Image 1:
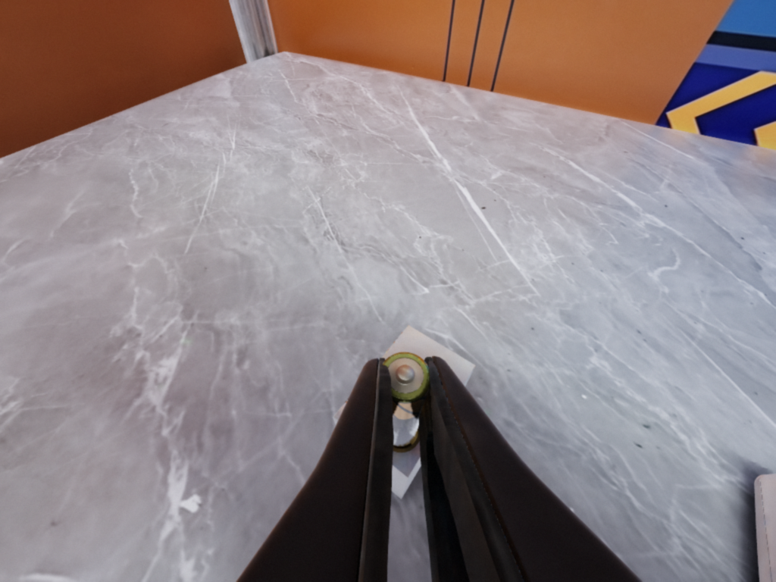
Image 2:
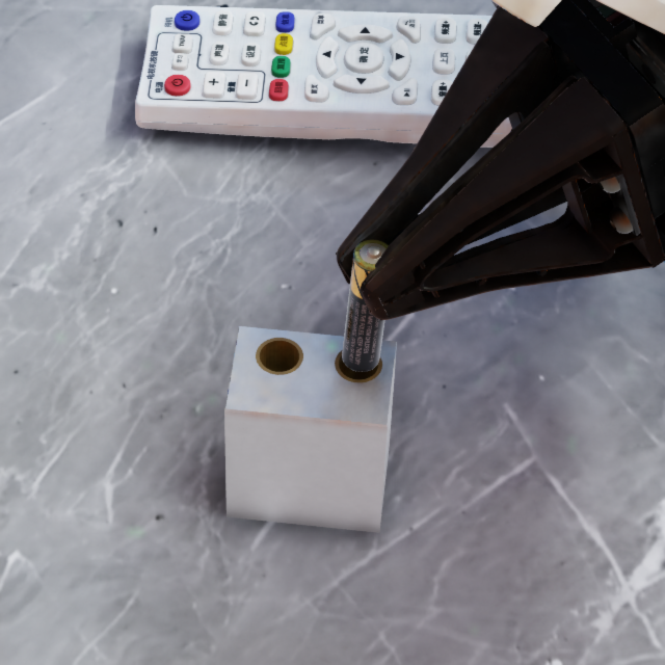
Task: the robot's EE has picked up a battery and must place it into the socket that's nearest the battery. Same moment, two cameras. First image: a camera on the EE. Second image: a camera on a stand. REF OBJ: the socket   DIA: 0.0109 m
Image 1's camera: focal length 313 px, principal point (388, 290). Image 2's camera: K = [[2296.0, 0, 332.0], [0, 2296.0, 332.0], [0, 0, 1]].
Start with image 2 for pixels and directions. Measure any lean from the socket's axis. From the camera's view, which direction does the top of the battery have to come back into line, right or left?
Left
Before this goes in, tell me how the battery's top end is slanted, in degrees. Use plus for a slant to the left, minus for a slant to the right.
-3°
